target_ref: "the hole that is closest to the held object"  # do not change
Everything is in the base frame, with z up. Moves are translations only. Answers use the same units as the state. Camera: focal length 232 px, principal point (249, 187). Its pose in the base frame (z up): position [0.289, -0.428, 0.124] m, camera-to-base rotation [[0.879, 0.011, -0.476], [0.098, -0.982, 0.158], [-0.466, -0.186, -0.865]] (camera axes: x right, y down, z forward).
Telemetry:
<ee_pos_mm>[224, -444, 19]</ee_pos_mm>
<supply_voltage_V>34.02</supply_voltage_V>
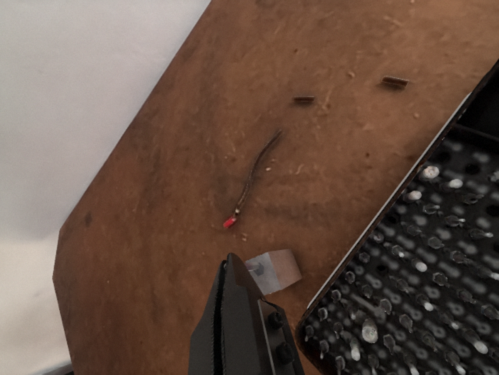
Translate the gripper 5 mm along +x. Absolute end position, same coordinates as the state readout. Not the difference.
[229, -444, 19]
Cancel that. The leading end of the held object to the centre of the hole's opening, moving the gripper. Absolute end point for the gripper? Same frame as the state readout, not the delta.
[225, -446, 17]
